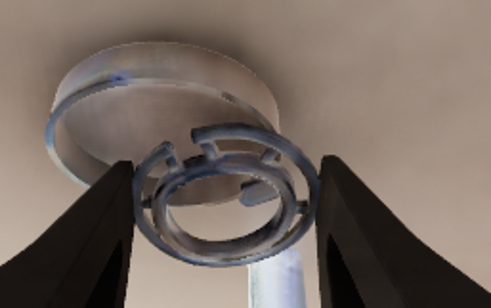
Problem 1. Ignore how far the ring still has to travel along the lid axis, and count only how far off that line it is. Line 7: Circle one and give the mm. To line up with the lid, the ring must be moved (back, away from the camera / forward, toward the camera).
Forward, toward the camera, 3.4 mm
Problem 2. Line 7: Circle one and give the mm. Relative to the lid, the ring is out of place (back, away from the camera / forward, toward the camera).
Back, away from the camera, 3.4 mm
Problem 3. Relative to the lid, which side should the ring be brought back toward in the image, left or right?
Left
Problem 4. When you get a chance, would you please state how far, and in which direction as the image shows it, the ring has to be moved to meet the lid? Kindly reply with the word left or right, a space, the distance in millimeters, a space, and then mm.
left 12.2 mm
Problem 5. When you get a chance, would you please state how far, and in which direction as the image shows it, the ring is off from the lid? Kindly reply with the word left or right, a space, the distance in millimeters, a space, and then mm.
right 12.2 mm
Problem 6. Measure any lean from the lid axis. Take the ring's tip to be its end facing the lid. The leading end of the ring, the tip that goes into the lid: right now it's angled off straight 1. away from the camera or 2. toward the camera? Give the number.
1
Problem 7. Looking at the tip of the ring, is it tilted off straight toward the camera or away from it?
Away
